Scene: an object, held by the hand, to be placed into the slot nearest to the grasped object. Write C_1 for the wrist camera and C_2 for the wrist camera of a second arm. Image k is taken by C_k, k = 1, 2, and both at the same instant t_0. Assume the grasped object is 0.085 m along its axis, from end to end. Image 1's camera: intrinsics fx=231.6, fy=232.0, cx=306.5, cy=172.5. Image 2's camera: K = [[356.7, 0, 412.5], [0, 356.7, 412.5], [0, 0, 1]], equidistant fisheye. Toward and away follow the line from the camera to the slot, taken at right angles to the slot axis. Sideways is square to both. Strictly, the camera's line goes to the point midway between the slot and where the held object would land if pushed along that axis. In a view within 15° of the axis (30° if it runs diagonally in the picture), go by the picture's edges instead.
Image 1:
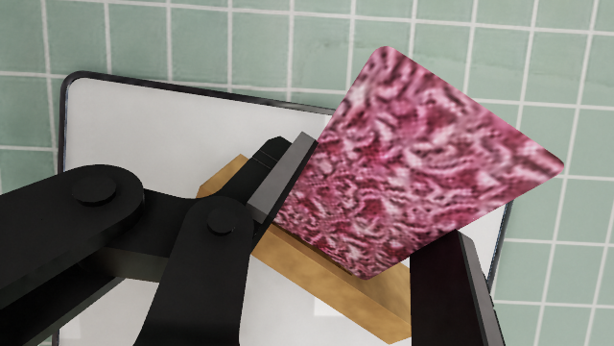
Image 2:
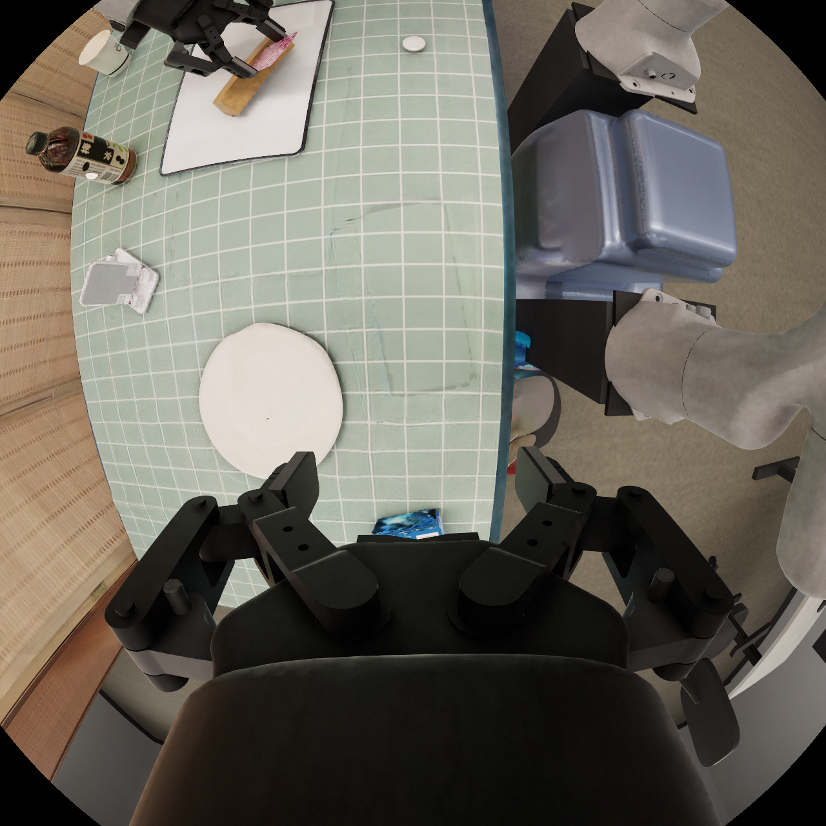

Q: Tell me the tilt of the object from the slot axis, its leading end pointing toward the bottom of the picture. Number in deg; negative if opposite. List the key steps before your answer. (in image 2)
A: Leading end at [253, 63]
50 mm back along its center line: [270, 55]
If it were straight, that would be at [273, 58]
The difference has a component of 4.3 px toward the top of the picture
At about 0.74 px/mm, that's 4.3 / 0.74 = 5.8 mm
Its rear end leans asin(5.8 / 50) = 7° that way, so its leading end points toward the bottom of the picture
Answer: 7
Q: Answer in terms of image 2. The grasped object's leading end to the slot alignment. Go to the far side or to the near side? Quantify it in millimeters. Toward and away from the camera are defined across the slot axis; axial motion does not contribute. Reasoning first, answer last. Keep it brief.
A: Image 2: leading end at [253, 63], slot at [256, 61]
Image 1: leading end at [316, 249], slot at [304, 241]
Let g be the gap along the axis, d the offset away from image 2's camera, and s the offset downward in image 2
s ≈ 1.9 mm
In image 2 it looks -4.3 mm out along the axis: 0.48 g + 0.88 d = -4.3
In image 1 it looks 1.6 mm out along the axis: 0.68 g + 0.27 d + 0.68 s = 1.6
Solving: g = 3.1 mm, d = -6.6 mm
Answer: 6.6 mm to the far side
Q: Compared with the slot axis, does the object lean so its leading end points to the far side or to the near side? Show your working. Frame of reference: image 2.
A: If it were straight, the object would be seen about 28° from end-on
It's seen about 26° from end-on
Its rear end leans 28 - 26 = 2° to the near side, so its leading end points to the far side
Answer: Far side
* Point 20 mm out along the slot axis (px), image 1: [326, 218]
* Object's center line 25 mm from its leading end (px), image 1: [344, 224]
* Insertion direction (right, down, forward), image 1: [-0.49, 0.66, 0.56]
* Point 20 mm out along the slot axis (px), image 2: [263, 59]
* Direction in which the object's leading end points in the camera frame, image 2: [-0.72, -0.53, 0.45]
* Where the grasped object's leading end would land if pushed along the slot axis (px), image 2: [251, 64]
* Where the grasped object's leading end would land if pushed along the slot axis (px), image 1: [313, 252]
